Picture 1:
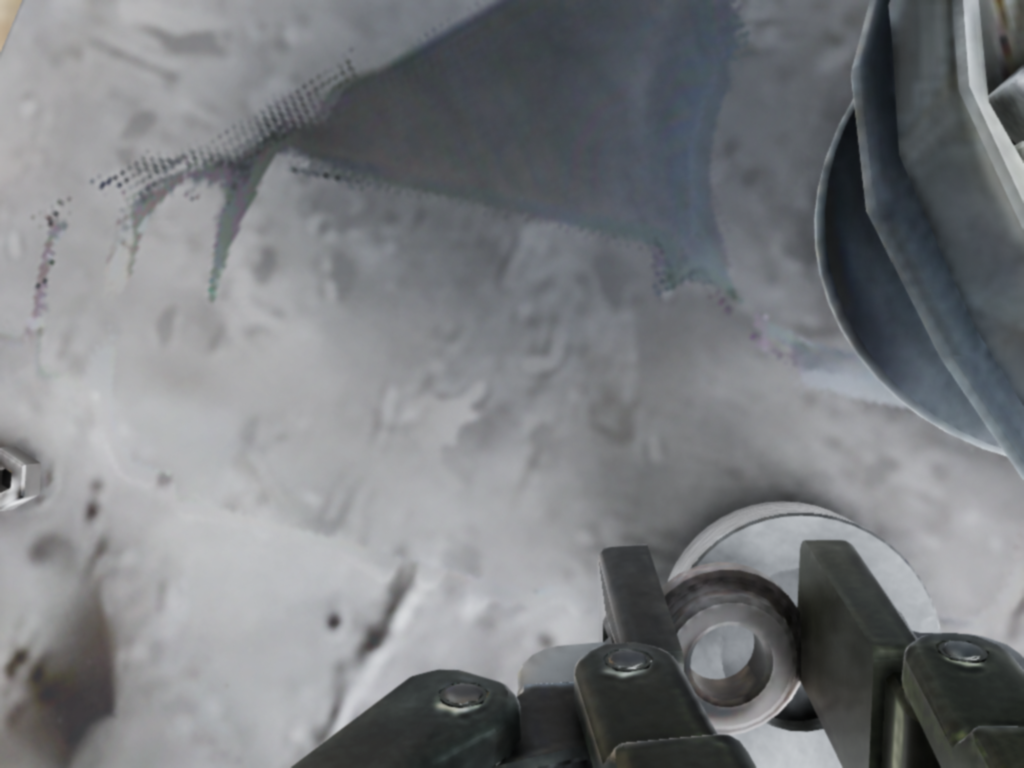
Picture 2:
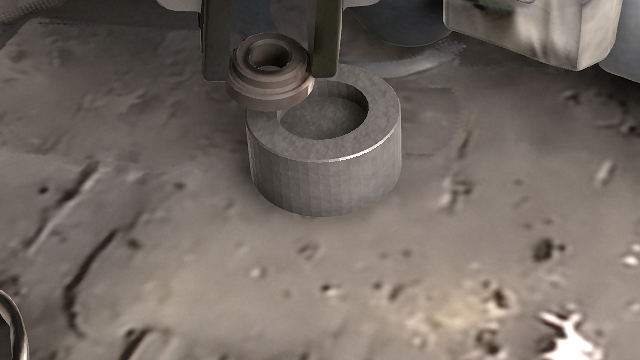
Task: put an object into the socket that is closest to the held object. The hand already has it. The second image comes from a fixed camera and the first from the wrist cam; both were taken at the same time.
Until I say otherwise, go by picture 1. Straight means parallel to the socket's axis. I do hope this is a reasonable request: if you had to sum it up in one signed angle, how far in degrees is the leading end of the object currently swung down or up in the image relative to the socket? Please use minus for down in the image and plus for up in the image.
+6°
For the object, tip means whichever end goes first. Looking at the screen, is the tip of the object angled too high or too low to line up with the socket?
Too high
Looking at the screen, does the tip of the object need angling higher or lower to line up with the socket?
Lower
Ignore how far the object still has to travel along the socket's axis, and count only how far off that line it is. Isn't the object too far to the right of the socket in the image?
No
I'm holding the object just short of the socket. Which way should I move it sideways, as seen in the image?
Right.
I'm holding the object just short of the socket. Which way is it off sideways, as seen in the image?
Left.
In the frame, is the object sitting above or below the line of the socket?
Above
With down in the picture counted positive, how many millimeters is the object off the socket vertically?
-2.9 mm
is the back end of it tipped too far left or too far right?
right
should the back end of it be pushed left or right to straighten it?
left
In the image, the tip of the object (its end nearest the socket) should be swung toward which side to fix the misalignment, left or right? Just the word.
right
